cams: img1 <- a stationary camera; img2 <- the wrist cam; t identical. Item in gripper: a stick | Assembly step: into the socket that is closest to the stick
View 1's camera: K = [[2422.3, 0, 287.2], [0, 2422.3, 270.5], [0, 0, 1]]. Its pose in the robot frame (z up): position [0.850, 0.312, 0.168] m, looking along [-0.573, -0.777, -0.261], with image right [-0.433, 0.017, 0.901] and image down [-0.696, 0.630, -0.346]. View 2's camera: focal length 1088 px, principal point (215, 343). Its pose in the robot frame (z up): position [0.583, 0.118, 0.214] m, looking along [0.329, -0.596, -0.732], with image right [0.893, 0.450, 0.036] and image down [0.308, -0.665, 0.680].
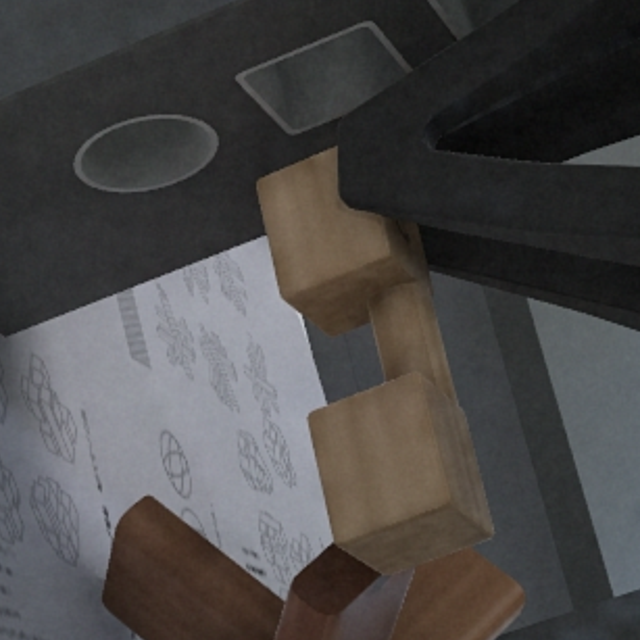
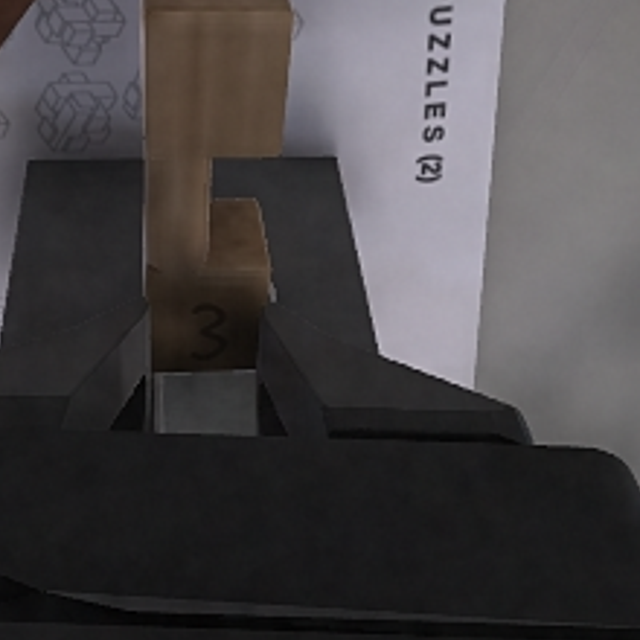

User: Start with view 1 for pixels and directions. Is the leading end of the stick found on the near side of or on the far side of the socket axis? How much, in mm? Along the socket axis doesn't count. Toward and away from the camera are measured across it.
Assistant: 5 mm to the far side

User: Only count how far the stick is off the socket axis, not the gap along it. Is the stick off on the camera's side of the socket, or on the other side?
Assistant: the other side

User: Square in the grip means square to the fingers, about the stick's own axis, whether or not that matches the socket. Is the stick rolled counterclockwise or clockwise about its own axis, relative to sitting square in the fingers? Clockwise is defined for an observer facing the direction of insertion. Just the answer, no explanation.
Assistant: Counterclockwise

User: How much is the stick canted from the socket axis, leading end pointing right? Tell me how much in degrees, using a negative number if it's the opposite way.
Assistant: 1

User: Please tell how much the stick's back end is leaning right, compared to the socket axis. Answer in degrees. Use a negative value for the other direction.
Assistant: -1

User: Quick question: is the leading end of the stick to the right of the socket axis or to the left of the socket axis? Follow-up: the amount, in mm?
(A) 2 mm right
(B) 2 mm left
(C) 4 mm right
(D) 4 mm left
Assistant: D

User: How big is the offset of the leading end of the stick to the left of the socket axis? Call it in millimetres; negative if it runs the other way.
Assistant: 4

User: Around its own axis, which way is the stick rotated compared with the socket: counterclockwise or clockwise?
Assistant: Counterclockwise

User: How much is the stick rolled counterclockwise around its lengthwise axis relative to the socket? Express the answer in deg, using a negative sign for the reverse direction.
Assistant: 2

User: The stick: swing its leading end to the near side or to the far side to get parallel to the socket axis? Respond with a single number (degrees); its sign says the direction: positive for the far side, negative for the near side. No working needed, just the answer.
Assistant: -1

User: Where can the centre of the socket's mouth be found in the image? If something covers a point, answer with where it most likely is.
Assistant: (329, 79)

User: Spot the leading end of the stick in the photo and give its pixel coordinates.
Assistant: (331, 179)

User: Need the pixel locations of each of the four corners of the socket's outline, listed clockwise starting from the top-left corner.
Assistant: (241, 76), (367, 24), (414, 82), (294, 131)

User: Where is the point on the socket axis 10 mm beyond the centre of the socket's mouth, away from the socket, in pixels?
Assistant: (343, 133)

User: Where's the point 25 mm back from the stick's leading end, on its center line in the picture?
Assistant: (363, 319)

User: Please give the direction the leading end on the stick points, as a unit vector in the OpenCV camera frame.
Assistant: [-0.19, -0.86, 0.47]

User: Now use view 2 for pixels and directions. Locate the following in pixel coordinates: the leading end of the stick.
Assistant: (201, 335)

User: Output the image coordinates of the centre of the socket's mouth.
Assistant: (223, 416)

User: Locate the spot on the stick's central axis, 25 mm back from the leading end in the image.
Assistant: (205, 213)

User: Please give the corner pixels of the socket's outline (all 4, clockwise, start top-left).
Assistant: (160, 374), (279, 372), (290, 462), (161, 465)

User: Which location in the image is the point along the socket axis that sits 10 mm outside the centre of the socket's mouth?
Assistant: (223, 375)

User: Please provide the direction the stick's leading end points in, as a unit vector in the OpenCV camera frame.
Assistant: [-0.04, 0.74, 0.67]

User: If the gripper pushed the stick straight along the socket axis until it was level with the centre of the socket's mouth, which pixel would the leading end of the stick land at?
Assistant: (201, 397)

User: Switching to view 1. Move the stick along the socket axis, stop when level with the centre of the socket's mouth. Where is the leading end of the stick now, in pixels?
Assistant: (311, 100)
